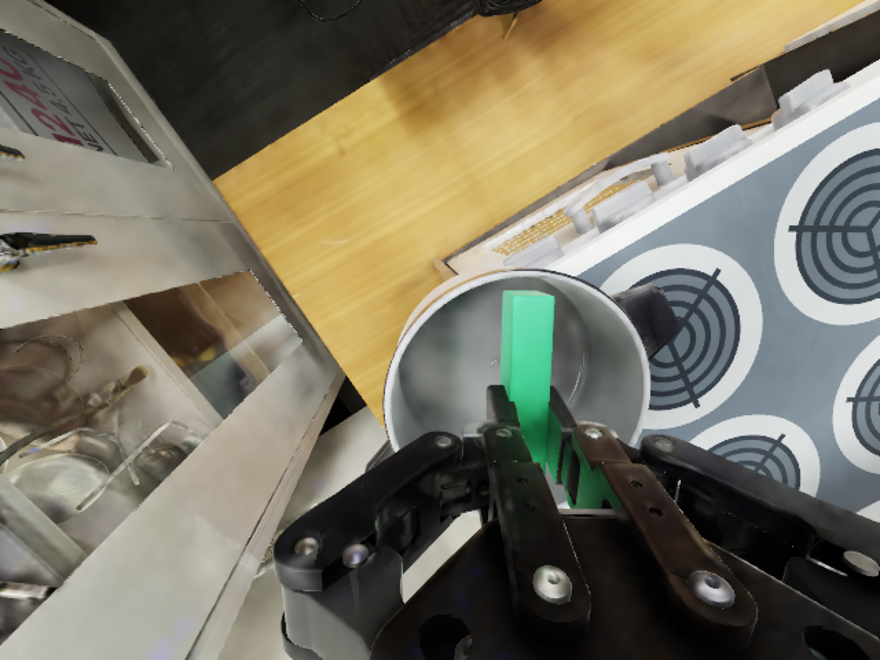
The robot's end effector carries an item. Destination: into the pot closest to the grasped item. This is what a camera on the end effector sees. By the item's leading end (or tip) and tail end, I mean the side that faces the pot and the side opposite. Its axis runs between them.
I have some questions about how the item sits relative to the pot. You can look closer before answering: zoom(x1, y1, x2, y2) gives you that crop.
zoom(310, 110, 760, 560)
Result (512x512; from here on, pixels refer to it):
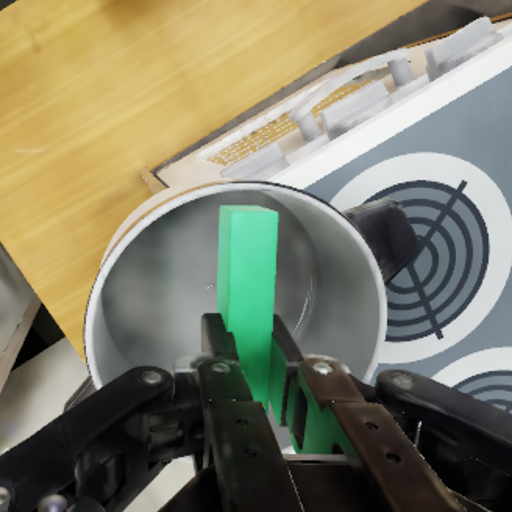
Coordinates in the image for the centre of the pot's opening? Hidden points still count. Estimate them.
(240, 336)
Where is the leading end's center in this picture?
(235, 324)
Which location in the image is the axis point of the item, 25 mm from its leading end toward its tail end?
(248, 347)
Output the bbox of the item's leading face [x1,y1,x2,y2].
[212, 205, 259, 433]
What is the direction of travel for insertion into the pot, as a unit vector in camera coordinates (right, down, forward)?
[-0.08, -0.24, 0.97]
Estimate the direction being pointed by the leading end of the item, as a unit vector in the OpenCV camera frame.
[0.01, -0.16, 0.99]
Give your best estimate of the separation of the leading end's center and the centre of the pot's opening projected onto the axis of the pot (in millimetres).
8.6 mm
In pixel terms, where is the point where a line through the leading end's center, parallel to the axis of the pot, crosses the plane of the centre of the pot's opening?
(229, 315)
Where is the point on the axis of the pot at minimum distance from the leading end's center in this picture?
(245, 345)
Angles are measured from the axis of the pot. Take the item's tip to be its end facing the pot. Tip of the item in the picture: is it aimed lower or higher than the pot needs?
lower
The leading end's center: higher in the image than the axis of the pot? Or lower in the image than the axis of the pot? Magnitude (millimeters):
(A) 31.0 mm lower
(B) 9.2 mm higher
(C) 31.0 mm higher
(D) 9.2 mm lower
B
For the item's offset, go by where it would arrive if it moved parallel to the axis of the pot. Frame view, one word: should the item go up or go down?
down
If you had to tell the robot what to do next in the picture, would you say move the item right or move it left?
I'd say move it right.
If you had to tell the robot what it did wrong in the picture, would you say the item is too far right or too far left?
I'd say it's too far left.
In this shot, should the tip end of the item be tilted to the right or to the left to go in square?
It should be tilted to the left.
